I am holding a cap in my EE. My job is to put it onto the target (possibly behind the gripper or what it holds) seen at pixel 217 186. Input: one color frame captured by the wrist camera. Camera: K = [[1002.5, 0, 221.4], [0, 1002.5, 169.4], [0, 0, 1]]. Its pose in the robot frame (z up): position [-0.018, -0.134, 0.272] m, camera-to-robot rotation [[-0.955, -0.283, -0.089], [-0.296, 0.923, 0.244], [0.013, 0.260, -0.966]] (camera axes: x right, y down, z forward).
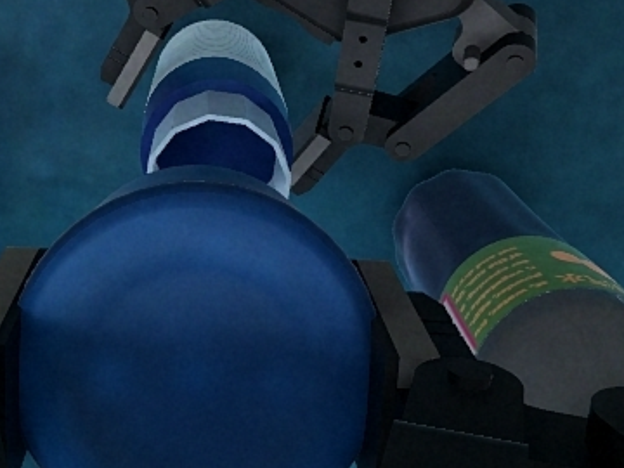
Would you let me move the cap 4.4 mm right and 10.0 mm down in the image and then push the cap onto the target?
Not yet. Tilt the cap's tail end 7° down in the image, pivoting on its leading end. Then make that move, and guide it straight on.
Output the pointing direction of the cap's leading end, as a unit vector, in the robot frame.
[-0.03, 0.13, -0.99]
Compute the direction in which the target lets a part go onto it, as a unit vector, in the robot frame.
[0.00, 0.00, -1.00]
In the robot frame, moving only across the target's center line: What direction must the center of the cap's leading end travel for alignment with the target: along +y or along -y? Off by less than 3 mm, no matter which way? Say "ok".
+y
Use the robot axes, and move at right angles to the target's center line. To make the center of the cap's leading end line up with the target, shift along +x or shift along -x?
-x
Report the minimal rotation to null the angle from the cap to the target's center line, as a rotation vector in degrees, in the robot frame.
[-7, -2, 0]
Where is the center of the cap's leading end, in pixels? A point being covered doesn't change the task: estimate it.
[196, 299]
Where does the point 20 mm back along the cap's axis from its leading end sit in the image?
[196, 335]
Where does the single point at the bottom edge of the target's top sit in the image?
[217, 256]
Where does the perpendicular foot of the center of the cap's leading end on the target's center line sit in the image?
[223, 354]
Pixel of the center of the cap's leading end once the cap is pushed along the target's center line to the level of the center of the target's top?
[201, 150]
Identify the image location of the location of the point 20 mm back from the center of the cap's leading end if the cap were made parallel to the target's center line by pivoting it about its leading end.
[194, 352]
